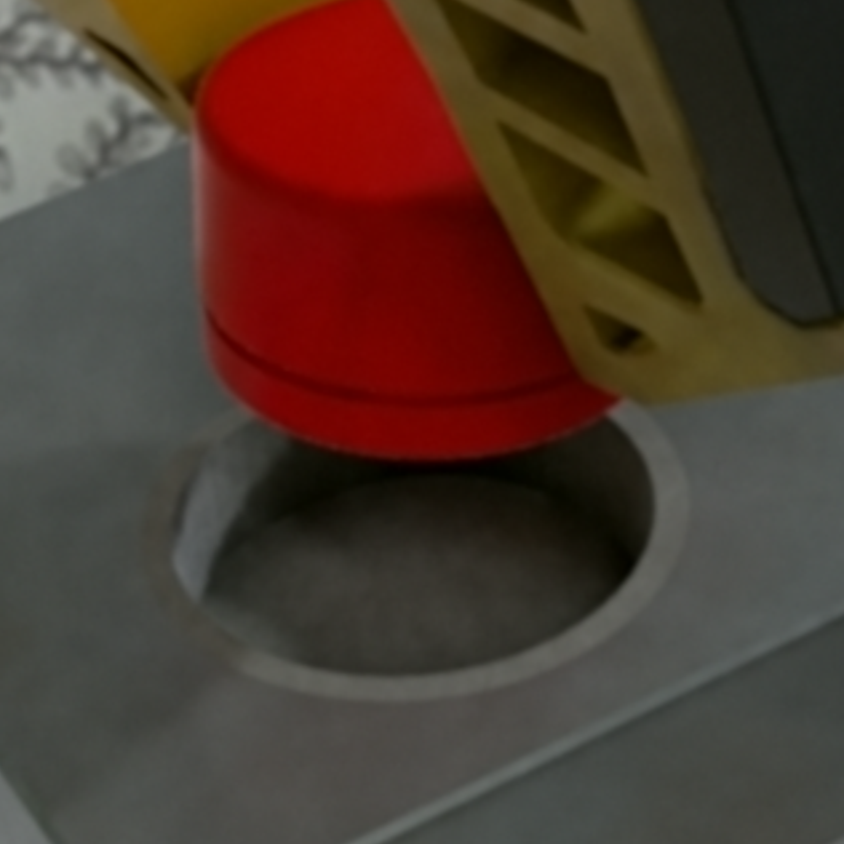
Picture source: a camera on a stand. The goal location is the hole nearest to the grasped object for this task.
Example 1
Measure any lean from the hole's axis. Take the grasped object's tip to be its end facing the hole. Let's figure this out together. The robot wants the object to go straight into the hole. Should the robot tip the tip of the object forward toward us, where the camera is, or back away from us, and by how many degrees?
Back away from us, 3 degrees.
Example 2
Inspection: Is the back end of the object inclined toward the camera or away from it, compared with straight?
The back end is inclined 3° away from the camera.
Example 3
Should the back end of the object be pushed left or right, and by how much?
Left, 4°
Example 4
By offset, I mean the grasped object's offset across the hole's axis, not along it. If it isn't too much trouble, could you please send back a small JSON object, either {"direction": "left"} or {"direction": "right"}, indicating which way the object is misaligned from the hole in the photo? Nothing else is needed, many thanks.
{"direction": "right"}
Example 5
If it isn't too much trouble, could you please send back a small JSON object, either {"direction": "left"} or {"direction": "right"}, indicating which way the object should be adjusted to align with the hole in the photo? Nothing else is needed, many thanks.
{"direction": "left"}
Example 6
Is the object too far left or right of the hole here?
right
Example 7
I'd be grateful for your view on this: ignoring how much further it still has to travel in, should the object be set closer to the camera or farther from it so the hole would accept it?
closer
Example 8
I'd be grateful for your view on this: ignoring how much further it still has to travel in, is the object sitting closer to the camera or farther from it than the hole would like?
farther
